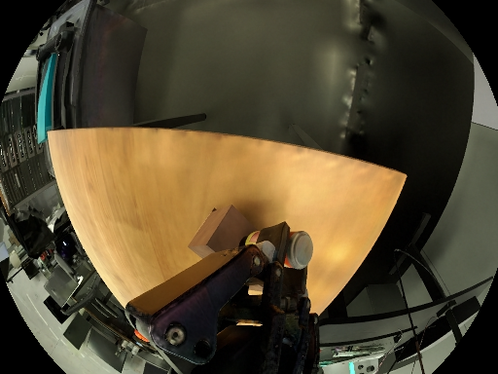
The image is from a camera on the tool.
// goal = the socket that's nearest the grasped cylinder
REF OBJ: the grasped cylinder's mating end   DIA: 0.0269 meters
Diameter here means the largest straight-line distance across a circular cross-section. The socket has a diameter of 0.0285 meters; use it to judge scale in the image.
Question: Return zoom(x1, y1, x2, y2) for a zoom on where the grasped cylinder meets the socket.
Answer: zoom(210, 190, 320, 300)
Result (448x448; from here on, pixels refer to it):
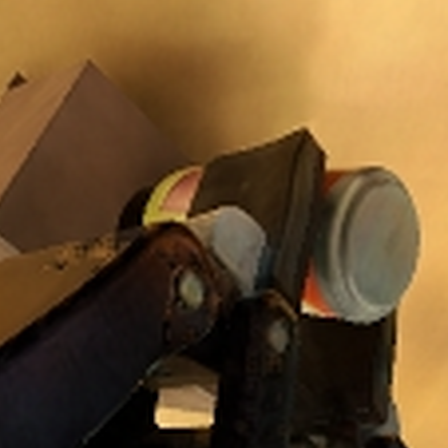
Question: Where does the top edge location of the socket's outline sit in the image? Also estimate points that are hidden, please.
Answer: (161, 182)
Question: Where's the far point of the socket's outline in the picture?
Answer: (213, 242)
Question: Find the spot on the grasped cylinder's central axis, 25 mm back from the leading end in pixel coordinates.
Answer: (274, 237)
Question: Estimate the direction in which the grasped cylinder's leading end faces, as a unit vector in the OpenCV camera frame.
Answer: [-0.62, 0.17, 0.76]
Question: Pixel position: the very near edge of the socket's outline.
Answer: (115, 251)
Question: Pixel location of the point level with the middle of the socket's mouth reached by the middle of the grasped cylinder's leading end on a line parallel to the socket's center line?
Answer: (180, 230)
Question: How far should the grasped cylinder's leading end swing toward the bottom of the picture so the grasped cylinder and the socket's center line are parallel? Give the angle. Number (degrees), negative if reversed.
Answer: 8.2
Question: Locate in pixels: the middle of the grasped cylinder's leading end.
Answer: (189, 229)
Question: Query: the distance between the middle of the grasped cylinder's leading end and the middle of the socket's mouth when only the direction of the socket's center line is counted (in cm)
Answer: 0.28
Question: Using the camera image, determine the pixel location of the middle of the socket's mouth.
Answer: (167, 247)
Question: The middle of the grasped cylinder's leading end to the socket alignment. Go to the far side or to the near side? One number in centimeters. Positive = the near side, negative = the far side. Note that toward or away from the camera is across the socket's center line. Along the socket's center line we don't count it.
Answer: 0.42
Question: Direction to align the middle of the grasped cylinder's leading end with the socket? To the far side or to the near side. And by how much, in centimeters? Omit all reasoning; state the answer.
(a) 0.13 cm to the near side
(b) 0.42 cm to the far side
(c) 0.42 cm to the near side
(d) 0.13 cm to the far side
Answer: c
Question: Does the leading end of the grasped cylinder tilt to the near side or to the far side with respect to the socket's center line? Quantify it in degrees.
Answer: 3.6 degrees to the far side
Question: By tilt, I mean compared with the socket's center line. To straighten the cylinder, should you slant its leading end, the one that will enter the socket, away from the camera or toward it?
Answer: toward
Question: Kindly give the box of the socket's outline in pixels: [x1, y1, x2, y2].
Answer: [115, 182, 213, 312]
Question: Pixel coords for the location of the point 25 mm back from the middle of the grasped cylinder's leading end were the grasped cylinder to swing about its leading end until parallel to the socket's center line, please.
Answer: (279, 218)
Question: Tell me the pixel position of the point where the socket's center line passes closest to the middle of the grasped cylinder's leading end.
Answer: (176, 246)
